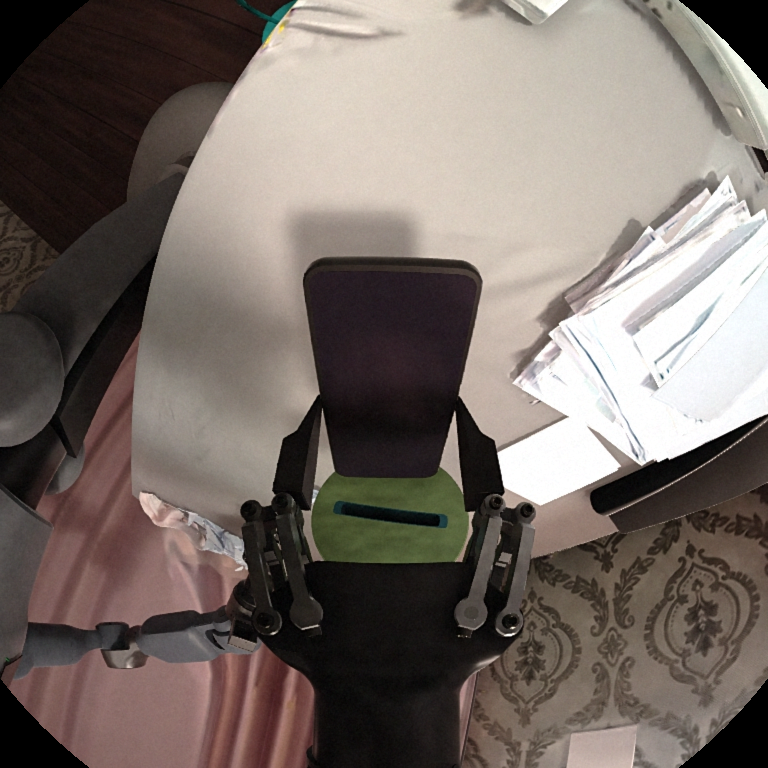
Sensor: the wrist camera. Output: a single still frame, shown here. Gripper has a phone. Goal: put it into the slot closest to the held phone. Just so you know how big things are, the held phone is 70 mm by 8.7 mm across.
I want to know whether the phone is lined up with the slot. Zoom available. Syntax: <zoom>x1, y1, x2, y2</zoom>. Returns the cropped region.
<zoom>130, 180, 570, 620</zoom>
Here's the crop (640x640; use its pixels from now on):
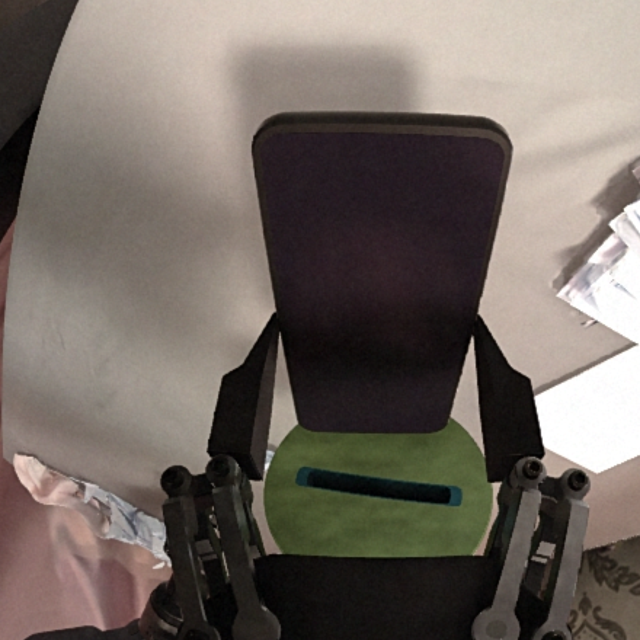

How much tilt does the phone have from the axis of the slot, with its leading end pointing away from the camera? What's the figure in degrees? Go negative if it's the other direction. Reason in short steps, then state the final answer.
If it were straight, the phone would be seen about 31° from end-on
It's seen about 30° from end-on
Its back end leans 31 - 30 = 1° towards the camera, so its leading end points away from the camera
Final answer: 1

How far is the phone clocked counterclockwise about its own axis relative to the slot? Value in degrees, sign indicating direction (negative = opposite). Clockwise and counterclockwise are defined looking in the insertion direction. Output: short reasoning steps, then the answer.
Across its leading end, its midline runs from (307, 425) to (437, 427)
Matched to the slot, that would run from (309, 417) to (437, 435)
So it's rolled about 9° counterclockwise
Final answer: 9

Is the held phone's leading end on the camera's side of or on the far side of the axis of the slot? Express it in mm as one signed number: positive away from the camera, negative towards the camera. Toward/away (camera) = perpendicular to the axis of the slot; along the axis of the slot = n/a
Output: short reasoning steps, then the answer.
Leading end at (372, 427), slot at (378, 487)
Gap along the axis ≈ 21.3 mm
Pushed straight in, it lands at (372, 448)
Its miss has a component of 39.5 px away from the camera
Scale that way ≈ 1.78 px/mm
Offset = 39.5 / 1.78 = 22.2 mm
Final answer: 22.2

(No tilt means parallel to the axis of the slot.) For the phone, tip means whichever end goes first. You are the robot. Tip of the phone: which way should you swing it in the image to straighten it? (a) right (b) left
a

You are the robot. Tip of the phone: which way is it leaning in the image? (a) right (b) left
b
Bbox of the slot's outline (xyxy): [305, 468, 451, 504]
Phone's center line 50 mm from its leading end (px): (375, 363)
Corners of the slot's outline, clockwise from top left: (309, 468), (451, 487), (449, 504), (305, 485)
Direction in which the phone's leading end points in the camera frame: [-0.01, 0.71, 0.70]
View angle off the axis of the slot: 23°
